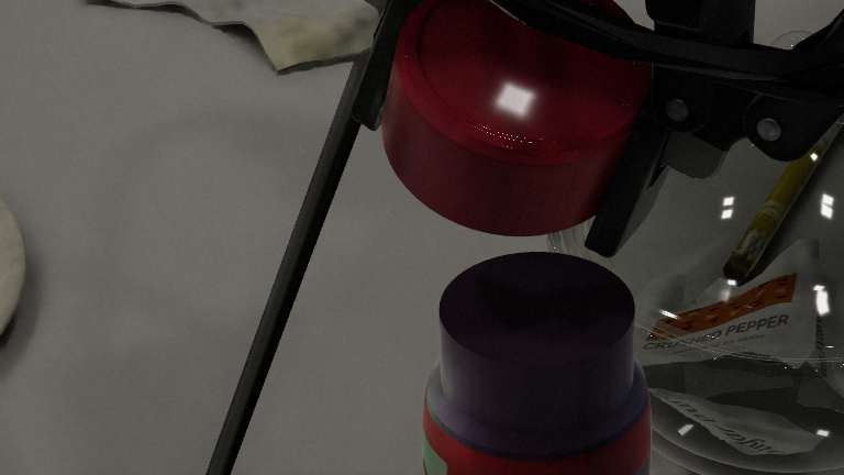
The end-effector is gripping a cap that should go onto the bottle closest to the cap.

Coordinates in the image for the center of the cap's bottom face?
[506, 139]

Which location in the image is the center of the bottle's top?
[536, 307]

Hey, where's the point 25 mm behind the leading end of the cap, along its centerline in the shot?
[526, 62]

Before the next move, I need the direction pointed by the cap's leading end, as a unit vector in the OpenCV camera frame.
[-0.14, 0.59, 0.80]

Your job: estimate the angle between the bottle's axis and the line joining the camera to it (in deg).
54°

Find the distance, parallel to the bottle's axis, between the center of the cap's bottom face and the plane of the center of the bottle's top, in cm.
4.15 cm

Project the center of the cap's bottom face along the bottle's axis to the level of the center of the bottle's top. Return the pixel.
[507, 301]

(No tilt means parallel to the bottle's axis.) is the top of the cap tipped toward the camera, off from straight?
yes

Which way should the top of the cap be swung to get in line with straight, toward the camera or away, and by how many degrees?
Away from the camera, 19°

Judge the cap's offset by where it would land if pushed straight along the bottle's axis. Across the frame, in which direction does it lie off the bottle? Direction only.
left

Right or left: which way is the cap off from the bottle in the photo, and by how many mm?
Left, 6.2 mm

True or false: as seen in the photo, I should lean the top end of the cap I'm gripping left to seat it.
True

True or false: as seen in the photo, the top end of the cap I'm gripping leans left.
False

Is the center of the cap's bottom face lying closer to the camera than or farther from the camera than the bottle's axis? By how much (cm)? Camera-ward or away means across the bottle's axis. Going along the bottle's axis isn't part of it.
Farther, 0.19 cm

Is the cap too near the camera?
No
